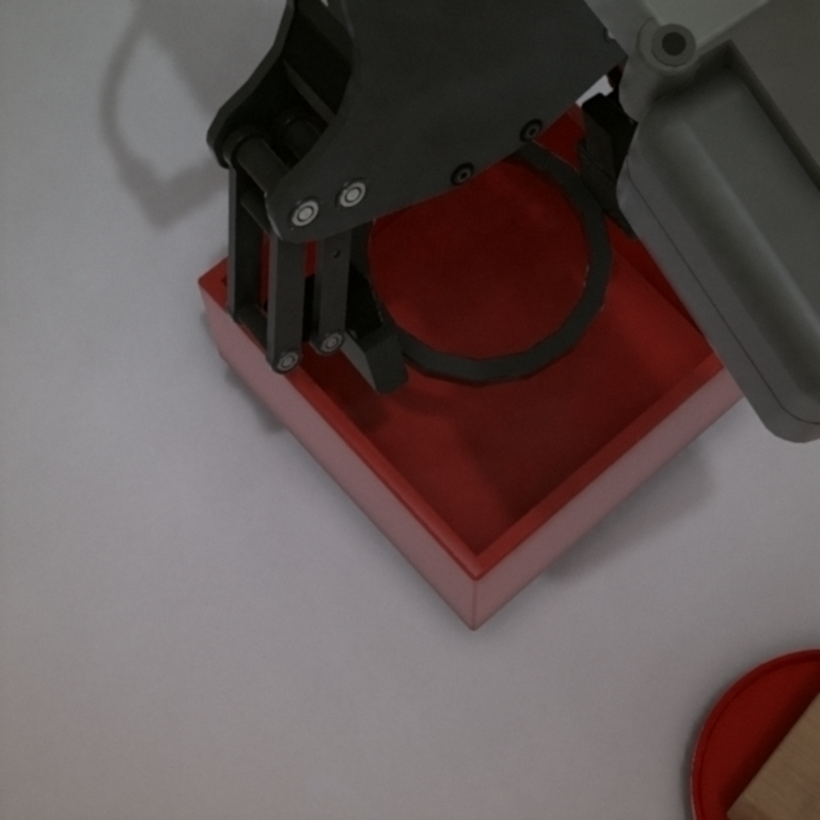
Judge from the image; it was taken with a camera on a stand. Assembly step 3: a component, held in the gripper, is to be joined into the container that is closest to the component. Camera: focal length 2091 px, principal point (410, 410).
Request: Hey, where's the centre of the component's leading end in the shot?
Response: (477, 260)

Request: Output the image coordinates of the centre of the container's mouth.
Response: (491, 293)

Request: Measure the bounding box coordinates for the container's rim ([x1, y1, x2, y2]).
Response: [218, 50, 766, 558]

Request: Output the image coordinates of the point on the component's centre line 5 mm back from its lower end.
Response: (479, 252)

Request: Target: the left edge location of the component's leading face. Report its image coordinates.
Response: (344, 253)

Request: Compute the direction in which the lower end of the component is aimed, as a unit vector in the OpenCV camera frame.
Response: [-0.03, 0.28, 0.96]

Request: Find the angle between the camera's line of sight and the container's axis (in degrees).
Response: 23°

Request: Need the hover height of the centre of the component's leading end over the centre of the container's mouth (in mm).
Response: 11 mm

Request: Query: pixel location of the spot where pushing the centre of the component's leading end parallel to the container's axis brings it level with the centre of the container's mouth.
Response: (476, 280)

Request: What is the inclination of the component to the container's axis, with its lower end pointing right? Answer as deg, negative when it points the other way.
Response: -3

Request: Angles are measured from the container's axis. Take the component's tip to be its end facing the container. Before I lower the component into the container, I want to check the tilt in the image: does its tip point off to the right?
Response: No

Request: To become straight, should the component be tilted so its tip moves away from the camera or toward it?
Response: It should be tilted so its tip moves toward the camera.

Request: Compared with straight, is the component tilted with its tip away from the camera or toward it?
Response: It's tilted with its tip away from the camera.

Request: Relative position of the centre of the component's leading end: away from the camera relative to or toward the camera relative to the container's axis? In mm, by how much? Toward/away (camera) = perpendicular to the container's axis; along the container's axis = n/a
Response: Away, 3 mm
